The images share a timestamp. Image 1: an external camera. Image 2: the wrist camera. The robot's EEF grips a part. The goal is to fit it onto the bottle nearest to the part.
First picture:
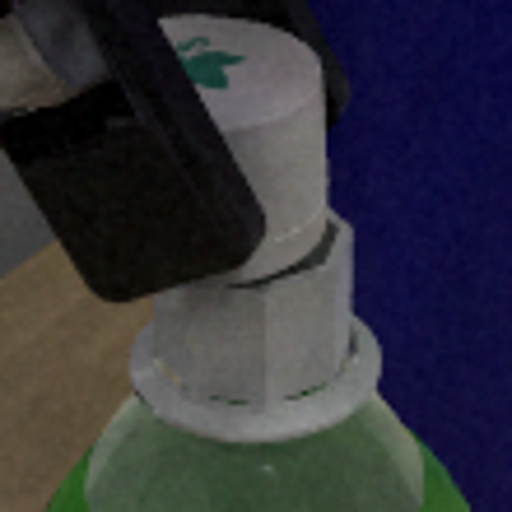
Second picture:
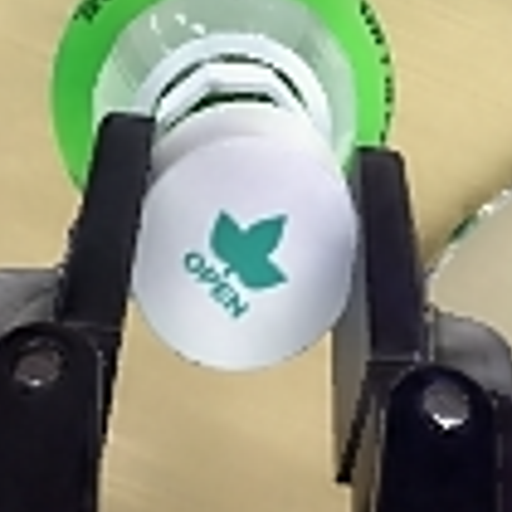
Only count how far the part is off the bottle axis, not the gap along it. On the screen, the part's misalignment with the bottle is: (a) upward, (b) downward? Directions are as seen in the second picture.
(b) downward
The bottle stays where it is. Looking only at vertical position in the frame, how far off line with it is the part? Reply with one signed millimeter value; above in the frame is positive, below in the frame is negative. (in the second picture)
-6 mm
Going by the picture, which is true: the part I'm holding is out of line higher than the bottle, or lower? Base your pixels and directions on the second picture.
lower
